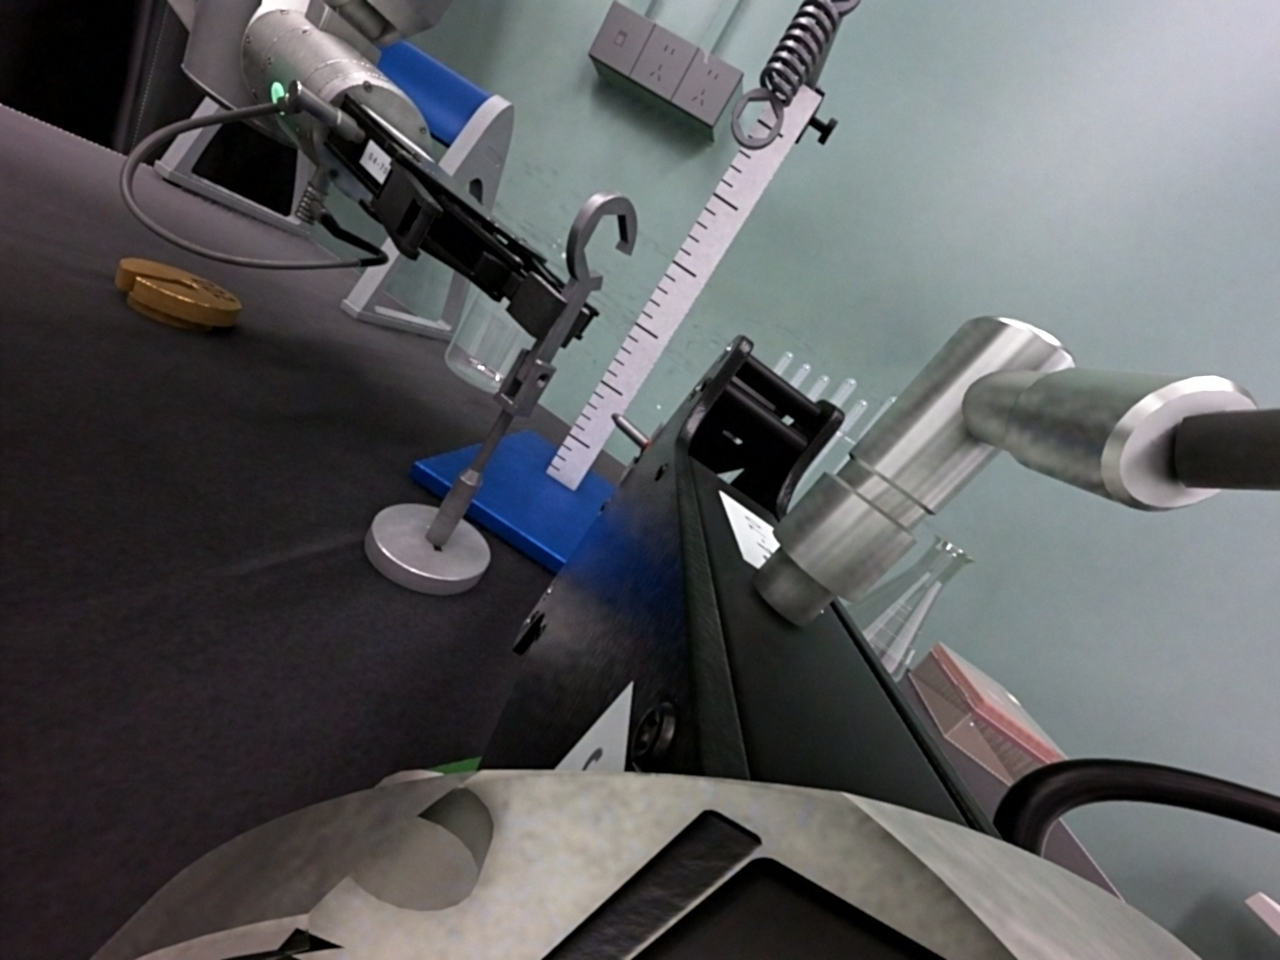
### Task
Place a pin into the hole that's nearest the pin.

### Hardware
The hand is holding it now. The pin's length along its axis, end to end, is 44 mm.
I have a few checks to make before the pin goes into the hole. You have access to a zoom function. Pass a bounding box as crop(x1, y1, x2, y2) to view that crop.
crop(500, 290, 700, 490)
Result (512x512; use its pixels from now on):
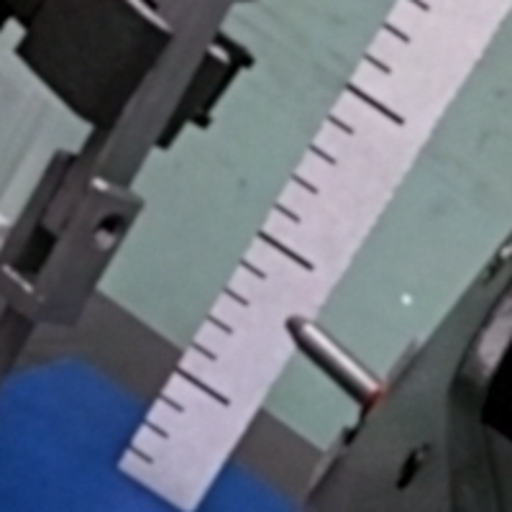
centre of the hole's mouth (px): x=108, y=230
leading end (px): x=290, y=320
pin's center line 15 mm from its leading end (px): x=352, y=377
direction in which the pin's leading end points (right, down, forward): [-0.65, -0.63, 0.42]

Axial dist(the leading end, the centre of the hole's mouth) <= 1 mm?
no
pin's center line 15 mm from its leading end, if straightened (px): x=360, y=377
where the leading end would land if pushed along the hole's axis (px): x=131, y=191

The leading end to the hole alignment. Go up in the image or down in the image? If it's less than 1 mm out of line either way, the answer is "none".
down

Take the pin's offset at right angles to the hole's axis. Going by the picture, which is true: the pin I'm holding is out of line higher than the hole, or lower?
higher

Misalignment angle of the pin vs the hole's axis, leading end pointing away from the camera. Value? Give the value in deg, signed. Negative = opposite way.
8

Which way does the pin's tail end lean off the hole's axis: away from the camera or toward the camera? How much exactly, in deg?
toward, 8°
